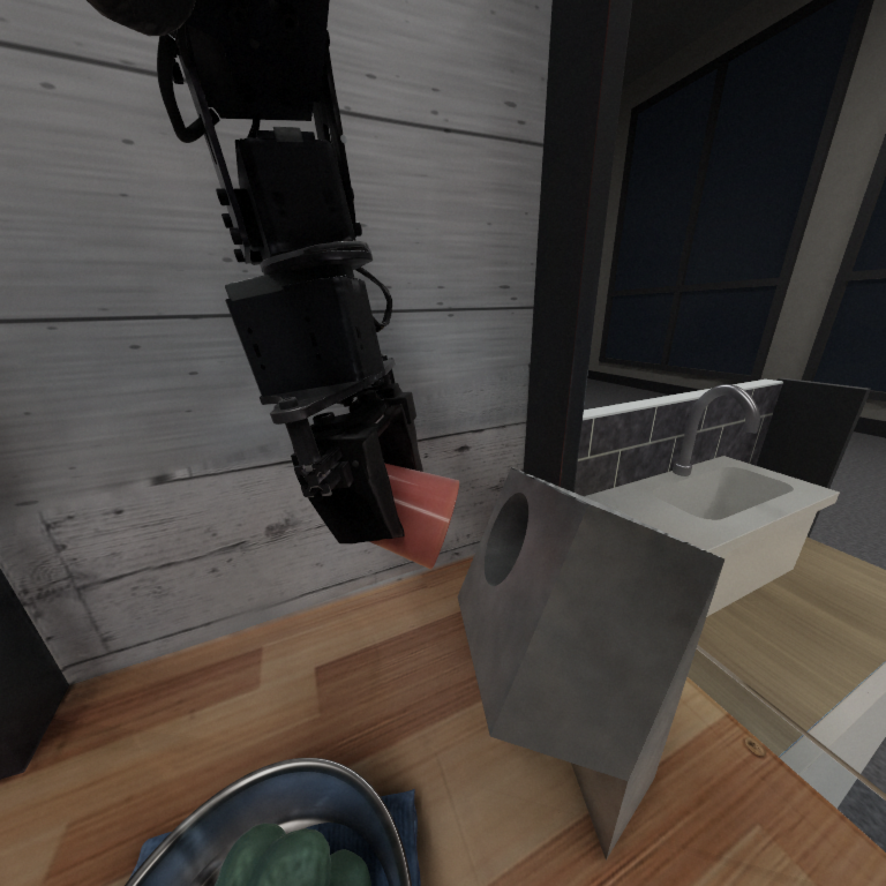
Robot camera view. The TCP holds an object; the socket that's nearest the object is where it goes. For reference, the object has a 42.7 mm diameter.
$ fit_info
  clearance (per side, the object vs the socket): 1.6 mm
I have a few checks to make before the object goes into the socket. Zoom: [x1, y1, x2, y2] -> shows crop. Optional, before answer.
[360, 420, 600, 660]
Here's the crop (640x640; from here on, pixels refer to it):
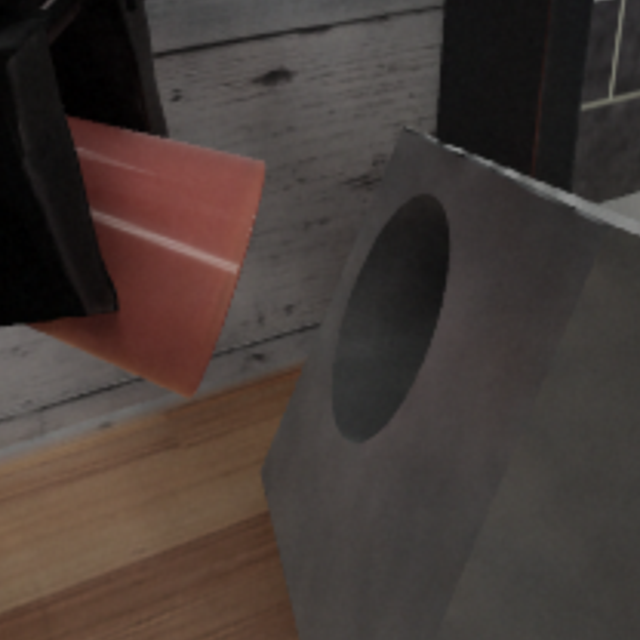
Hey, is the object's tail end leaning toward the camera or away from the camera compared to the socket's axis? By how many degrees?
Away, 6.0°
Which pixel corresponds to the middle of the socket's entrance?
(386, 313)
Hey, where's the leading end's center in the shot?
(227, 276)
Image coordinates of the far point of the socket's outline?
(348, 300)
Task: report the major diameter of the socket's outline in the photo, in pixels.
259 px
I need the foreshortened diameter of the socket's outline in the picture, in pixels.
91 px
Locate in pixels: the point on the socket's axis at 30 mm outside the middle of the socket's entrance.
(233, 254)
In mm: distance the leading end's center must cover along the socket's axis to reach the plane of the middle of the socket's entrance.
29.7 mm
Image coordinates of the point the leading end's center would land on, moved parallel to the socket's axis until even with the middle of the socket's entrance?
(379, 334)
